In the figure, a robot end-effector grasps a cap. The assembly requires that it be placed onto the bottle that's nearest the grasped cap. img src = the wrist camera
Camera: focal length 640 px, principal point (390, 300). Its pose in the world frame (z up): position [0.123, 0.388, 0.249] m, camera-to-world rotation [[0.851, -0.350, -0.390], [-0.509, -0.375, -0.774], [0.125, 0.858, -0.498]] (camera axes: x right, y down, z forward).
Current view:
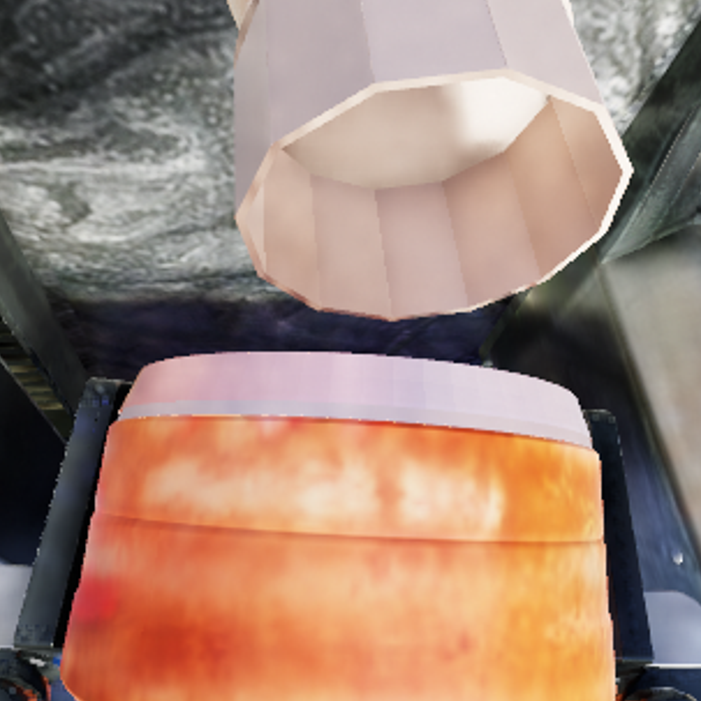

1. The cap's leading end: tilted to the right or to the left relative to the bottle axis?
Right
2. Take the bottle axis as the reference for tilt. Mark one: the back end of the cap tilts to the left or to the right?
left
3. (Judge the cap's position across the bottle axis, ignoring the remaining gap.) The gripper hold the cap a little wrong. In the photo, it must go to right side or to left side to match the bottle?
Right side
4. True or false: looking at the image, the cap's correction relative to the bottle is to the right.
True
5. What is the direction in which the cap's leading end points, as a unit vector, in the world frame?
[0.27, 0.11, -0.96]
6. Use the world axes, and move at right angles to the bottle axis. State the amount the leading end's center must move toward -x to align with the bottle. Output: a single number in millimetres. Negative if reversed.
-17
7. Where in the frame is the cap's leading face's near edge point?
(315, 351)
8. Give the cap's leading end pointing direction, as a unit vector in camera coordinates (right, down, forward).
[0.05, -0.96, 0.29]
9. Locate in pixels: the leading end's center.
(360, 397)
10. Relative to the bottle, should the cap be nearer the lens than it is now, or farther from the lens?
Nearer
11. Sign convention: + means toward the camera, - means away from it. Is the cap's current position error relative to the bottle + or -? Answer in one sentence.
The error is -.
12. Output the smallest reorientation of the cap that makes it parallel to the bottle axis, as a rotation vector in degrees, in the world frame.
[-6, 16, 0]
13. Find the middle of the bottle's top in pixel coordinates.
(434, 225)
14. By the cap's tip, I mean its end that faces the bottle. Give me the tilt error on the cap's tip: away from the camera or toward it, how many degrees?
Toward the camera, 13°
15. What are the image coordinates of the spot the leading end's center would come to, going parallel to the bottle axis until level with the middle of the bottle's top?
(345, 261)
